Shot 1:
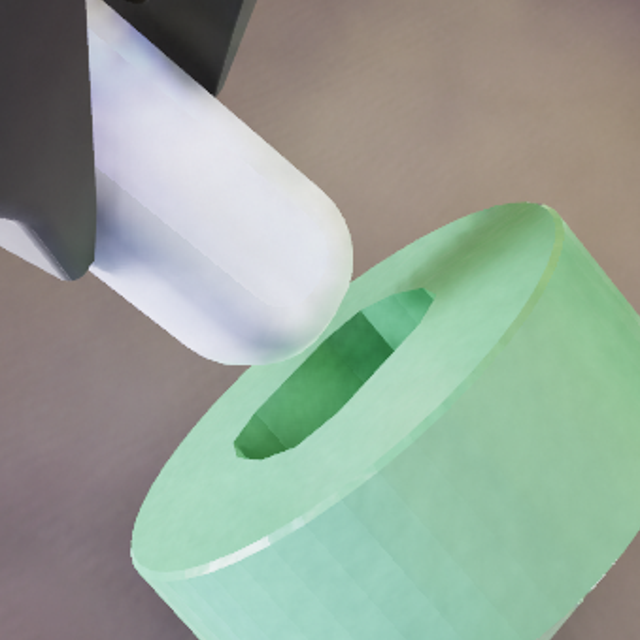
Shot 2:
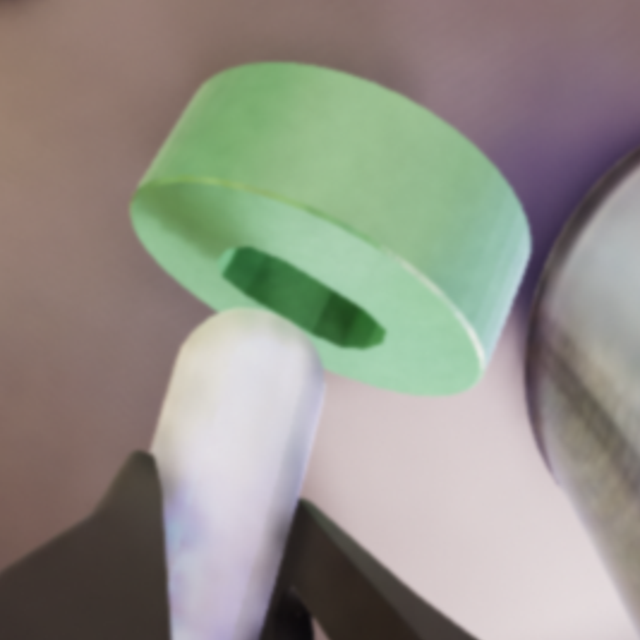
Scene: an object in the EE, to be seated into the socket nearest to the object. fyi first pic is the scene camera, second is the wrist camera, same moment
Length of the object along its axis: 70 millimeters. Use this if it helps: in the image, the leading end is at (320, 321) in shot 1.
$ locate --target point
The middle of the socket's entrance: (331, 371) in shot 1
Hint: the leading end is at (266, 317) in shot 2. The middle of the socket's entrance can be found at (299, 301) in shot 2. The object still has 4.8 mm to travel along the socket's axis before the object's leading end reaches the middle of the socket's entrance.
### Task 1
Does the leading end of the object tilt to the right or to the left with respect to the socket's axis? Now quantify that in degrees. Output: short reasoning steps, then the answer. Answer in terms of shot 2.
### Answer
Leading end at (266, 317)
30 mm back along its center line: (216, 503)
If it were straight, that would be at (176, 487)
The difference has a component of 42.3 px to the right
At about 6.65 px/mm, that's 42.3 / 6.65 = 6.4 mm
Its back end leans asin(6.4 / 30) = 12° that way, so its leading end points to the left
Answer: Left, 12 deg
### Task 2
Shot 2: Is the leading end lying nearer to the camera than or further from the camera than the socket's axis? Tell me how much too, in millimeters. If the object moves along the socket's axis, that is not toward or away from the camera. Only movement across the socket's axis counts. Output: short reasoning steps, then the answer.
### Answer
Shot 2: leading end at (266, 317), socket at (299, 301)
Shot 1: leading end at (320, 321), socket at (331, 371)
Let g be the gap along the axis, d the offset away from shot 2's camera, and s the offset to the right in shot 2
s ≈ -3.6 mm
In shot 2 it looks 4.7 mm out along the axis: 0.94 g + 0.34 d + 0.01 s = 4.7
In shot 1 it looks 2.7 mm across the axis (right is positive): -0.53 d - 0.85 s = 2.7
Solving: g = 4.8 mm, d = 0.7 mm
Answer: Further, 0.7 mm
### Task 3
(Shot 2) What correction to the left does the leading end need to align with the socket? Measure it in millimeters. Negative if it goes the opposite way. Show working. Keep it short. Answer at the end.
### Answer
Leading end at (266, 317), socket at (299, 301)
Gap along the axis ≈ 4.8 mm
Pushed straight in, it lands at (279, 291)
Its miss has a component of 22.7 px to the left
Scale that way ≈ 6.35 px/mm
Offset = 22.7 / 6.35 = 3.6 mm
Answer: -3.6
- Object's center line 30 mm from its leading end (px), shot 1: (120, 158)
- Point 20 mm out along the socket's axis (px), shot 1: (219, 239)
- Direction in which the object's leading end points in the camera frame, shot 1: [0.75, 0.62, 0.24]
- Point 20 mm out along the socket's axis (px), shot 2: (242, 412)
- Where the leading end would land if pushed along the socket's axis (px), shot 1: (345, 351)
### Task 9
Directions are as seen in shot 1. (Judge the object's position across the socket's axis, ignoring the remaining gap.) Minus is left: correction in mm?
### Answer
-2.7 mm
